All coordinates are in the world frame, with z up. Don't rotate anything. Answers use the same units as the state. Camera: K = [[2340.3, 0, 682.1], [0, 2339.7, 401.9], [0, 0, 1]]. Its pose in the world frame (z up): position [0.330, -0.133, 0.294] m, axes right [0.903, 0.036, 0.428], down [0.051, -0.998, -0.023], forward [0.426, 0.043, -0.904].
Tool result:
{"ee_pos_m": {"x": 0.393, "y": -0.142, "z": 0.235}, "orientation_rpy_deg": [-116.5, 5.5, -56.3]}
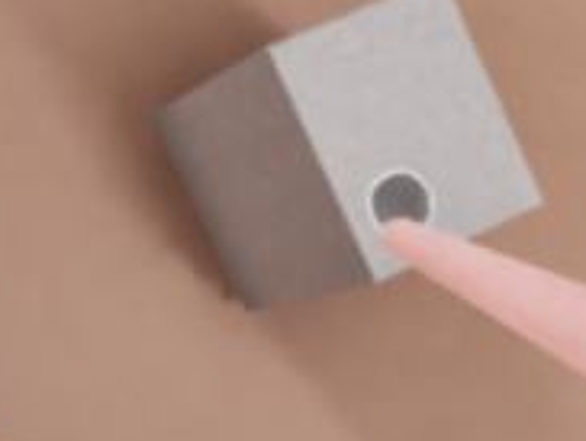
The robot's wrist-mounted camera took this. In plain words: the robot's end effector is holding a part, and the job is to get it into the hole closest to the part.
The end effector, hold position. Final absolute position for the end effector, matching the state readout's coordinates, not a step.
{"x": 0.393, "y": -0.142, "z": 0.235}
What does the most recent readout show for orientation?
[-116.5, 5.5, -56.3]
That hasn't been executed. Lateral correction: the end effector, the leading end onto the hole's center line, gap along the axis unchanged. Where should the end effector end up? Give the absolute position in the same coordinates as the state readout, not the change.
{"x": 0.399, "y": -0.136, "z": 0.235}
